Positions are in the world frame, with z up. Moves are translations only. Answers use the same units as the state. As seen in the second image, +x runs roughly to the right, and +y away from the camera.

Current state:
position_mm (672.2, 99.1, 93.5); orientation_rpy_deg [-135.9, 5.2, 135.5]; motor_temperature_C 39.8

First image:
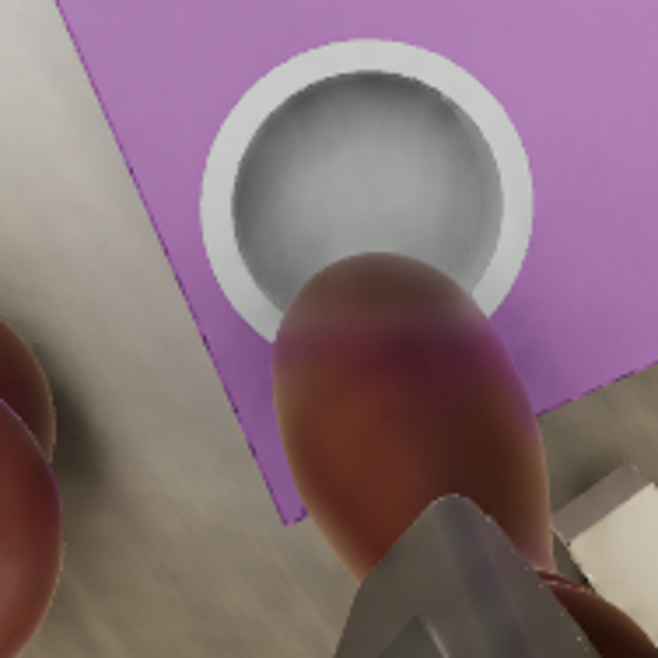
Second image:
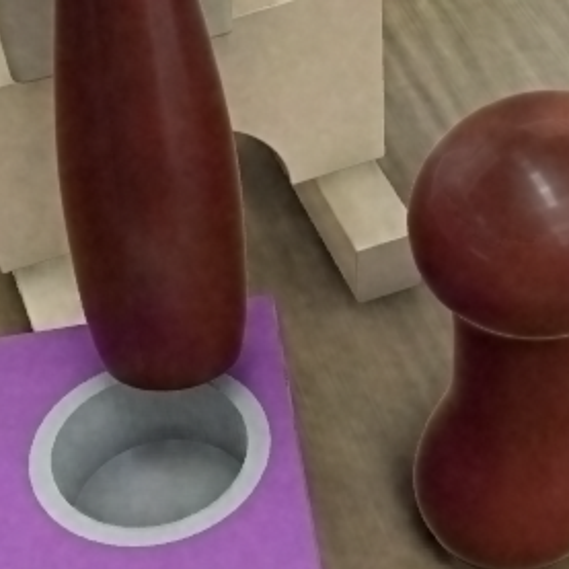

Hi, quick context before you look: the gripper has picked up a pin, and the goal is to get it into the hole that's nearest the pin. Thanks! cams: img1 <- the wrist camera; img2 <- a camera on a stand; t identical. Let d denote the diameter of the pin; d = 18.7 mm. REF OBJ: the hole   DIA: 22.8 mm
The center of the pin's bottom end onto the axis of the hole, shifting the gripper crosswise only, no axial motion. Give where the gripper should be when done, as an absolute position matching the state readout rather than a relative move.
(668.0, 89.2, 93.5)
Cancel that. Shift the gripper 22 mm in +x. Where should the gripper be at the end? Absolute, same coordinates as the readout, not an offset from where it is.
(694.2, 99.1, 93.5)
